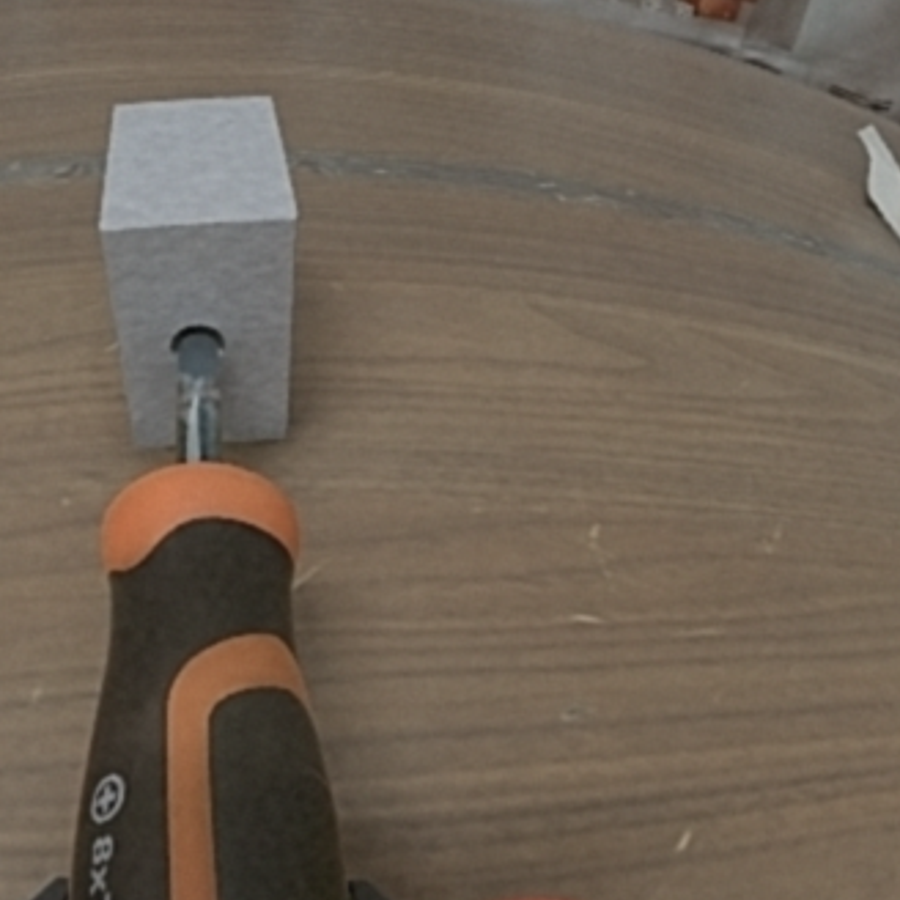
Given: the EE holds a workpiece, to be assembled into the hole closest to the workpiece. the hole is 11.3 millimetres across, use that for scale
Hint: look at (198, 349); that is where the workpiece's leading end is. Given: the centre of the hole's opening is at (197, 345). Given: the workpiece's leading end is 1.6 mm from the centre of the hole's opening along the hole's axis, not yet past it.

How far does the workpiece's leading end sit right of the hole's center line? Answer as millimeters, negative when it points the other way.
0.1

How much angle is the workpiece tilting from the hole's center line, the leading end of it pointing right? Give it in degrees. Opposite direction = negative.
1

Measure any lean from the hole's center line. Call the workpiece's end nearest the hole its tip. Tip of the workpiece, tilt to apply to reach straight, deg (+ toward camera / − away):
4°

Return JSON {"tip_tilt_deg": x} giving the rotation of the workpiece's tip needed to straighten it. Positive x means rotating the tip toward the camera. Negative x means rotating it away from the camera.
{"tip_tilt_deg": 4}

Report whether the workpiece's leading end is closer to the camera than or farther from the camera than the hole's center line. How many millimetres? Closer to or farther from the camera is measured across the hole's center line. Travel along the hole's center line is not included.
0.4 mm closer

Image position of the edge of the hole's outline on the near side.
(196, 324)

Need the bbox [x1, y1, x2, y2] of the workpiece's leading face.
[178, 333, 218, 364]

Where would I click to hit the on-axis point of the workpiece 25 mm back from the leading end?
(199, 429)

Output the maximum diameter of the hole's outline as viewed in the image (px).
55

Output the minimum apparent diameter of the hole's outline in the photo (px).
40

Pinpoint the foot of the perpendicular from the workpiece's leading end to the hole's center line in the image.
(198, 350)

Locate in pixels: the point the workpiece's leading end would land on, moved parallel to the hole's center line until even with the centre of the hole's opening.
(198, 344)

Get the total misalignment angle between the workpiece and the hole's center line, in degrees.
4
